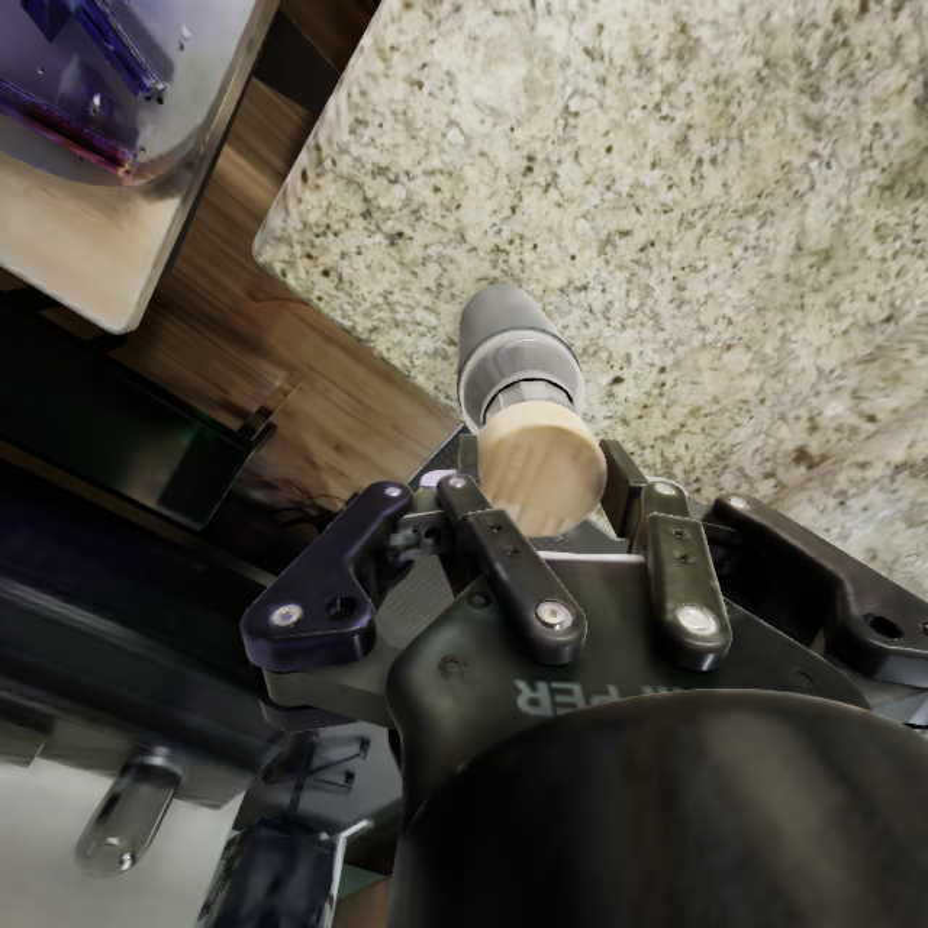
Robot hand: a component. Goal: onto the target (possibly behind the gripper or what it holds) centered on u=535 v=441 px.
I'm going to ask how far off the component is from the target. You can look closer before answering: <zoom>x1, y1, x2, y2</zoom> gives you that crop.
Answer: <zoom>410, 360, 590, 540</zoom>
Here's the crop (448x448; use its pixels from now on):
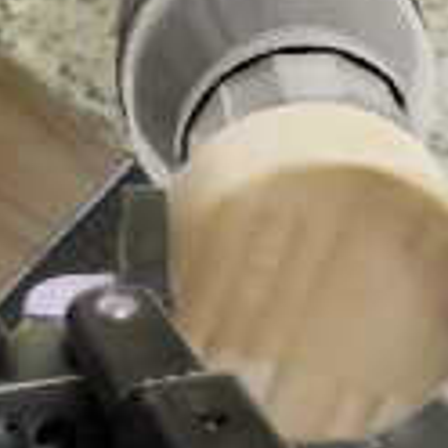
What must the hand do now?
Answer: Swing the component's back end 3 deg further from the camera, pivoting on its leading end. Shift the component 0.32 cm to the right and 0.18 cm further from the camera. Then push it straight on.
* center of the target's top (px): [311, 204]
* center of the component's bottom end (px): [303, 242]
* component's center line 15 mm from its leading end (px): [316, 285]
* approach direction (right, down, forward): [0.00, -0.51, 0.86]
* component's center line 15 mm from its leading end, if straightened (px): [316, 290]
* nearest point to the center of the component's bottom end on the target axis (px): [324, 246]
